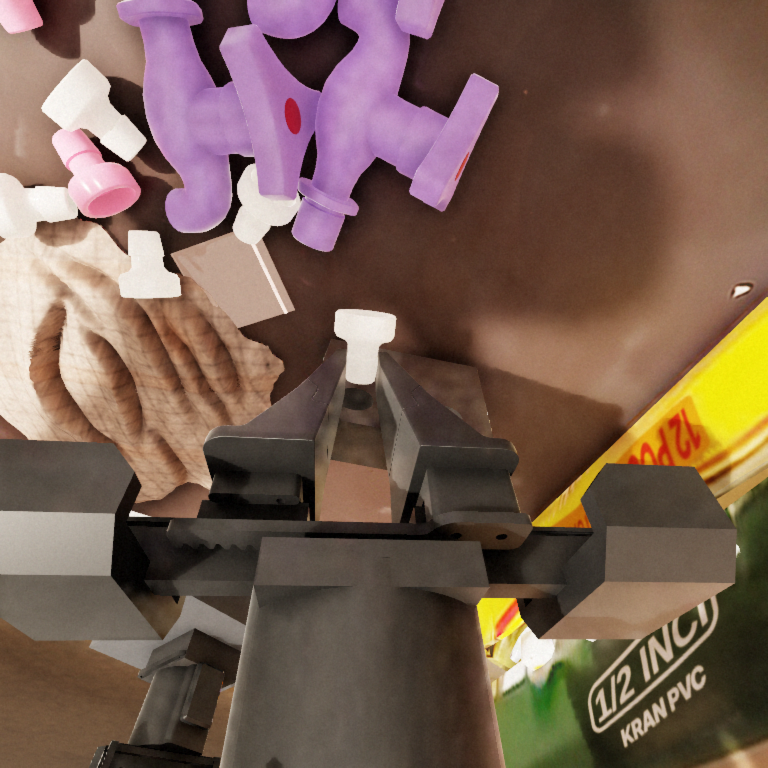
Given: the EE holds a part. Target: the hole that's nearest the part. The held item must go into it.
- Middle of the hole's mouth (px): (354, 398)
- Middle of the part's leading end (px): (360, 380)
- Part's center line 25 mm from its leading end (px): (365, 321)
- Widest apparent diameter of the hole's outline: 38 px
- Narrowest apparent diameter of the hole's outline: 22 px
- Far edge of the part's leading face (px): (361, 376)
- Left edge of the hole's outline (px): (335, 395)
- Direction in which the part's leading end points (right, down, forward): [-0.10, 0.96, 0.27]
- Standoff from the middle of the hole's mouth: 9 mm
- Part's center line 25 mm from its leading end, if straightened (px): (370, 327)
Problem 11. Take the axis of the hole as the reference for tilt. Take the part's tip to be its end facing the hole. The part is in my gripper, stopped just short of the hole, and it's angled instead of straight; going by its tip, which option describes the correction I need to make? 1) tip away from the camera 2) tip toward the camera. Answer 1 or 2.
1
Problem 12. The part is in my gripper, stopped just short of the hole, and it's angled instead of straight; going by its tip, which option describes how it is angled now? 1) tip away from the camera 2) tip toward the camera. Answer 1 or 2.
2
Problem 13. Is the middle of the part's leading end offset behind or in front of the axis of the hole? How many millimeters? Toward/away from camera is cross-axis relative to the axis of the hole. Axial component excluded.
0 mm
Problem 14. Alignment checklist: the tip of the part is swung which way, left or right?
right
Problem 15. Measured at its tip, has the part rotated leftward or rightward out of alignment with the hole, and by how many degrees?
Rightward, 5°
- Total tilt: 17°
